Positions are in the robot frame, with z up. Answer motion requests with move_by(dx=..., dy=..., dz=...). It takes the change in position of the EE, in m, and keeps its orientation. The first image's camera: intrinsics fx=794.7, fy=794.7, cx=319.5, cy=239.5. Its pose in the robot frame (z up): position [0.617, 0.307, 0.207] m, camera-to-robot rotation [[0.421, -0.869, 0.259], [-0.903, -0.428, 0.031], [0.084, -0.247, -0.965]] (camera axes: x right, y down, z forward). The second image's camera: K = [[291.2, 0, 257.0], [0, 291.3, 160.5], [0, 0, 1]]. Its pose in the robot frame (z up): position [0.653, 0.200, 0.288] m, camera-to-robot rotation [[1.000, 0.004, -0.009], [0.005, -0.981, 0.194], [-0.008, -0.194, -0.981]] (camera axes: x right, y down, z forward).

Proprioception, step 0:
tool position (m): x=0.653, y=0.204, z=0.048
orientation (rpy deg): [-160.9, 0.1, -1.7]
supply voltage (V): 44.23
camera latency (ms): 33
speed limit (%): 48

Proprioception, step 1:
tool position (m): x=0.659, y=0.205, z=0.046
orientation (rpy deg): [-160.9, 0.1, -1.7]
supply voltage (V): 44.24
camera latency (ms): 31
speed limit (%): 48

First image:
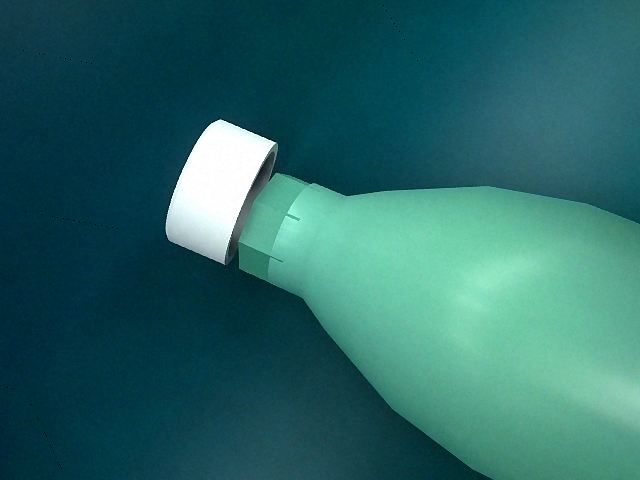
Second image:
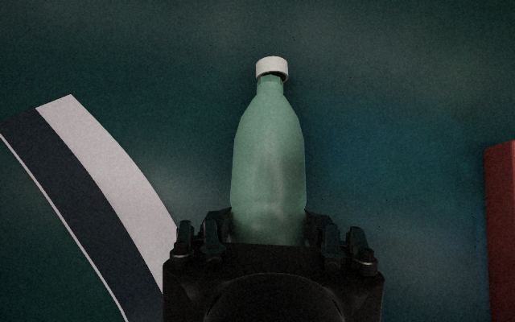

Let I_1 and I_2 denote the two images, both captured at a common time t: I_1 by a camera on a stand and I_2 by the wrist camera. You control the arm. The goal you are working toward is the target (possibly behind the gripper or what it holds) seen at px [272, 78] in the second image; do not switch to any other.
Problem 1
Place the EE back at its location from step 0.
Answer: move_by(dx=-0.006, dy=-0.001, dz=0.002)
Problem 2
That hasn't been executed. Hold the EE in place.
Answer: move_by(dx=0.000, dy=0.000, dz=0.000)
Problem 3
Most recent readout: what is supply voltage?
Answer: 44.24 V
